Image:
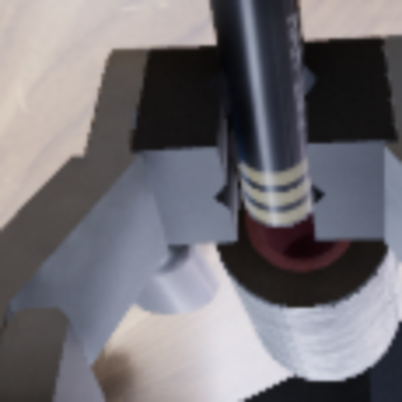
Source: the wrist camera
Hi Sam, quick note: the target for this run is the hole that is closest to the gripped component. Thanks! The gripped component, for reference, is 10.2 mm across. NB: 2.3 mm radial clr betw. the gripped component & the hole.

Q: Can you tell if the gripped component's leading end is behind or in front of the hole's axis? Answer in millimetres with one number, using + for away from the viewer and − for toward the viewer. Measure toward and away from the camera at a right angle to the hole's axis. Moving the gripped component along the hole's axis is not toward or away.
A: -6
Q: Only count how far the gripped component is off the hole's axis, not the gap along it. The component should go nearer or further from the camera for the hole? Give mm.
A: Further, 6 mm.
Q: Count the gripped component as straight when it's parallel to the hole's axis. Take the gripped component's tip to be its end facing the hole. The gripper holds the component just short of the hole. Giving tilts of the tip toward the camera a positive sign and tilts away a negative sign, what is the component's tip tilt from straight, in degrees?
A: +10°
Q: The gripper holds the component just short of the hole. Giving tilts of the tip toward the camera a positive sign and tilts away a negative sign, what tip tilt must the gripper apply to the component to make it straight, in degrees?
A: -10°
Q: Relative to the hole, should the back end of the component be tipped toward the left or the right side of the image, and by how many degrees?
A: Toward the left side, 5 degrees
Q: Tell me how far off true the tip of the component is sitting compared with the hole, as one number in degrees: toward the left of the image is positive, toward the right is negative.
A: 5°
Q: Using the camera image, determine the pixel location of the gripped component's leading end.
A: (281, 200)
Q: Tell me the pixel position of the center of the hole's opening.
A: (301, 211)
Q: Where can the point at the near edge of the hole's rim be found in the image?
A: (314, 257)
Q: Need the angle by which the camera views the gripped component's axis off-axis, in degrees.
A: 35°
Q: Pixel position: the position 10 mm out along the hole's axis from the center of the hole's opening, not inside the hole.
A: (294, 183)
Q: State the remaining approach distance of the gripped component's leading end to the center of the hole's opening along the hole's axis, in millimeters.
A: 19 mm
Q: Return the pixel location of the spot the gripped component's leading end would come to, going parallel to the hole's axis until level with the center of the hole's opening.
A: (296, 251)
